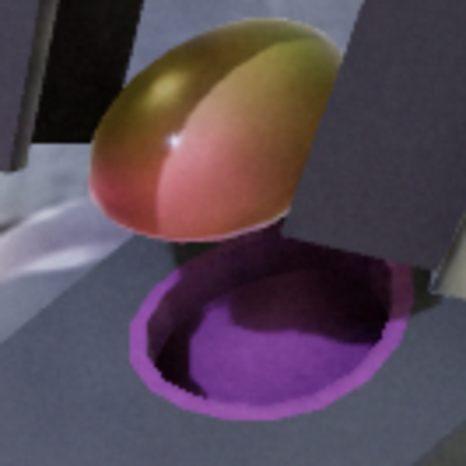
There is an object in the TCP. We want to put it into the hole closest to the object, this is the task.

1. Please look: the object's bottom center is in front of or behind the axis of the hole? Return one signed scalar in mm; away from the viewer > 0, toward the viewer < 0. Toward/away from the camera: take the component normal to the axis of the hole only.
0.6

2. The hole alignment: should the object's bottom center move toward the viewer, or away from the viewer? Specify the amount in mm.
toward, 0.6 mm

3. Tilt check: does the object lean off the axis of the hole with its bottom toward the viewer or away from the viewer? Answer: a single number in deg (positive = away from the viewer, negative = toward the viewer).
-3

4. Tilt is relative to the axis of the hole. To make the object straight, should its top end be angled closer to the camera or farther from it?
It should be angled closer to the camera.

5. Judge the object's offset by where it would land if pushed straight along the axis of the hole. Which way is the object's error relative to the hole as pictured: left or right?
Left

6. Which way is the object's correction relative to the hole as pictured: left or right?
Right

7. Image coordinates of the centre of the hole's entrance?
x=265, y=310

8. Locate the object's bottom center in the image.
x=221, y=162

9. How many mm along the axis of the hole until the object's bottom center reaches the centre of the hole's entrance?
18.0 mm

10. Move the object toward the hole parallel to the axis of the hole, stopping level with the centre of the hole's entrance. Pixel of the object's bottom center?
x=238, y=308

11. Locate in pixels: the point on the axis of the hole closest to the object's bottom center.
x=253, y=161
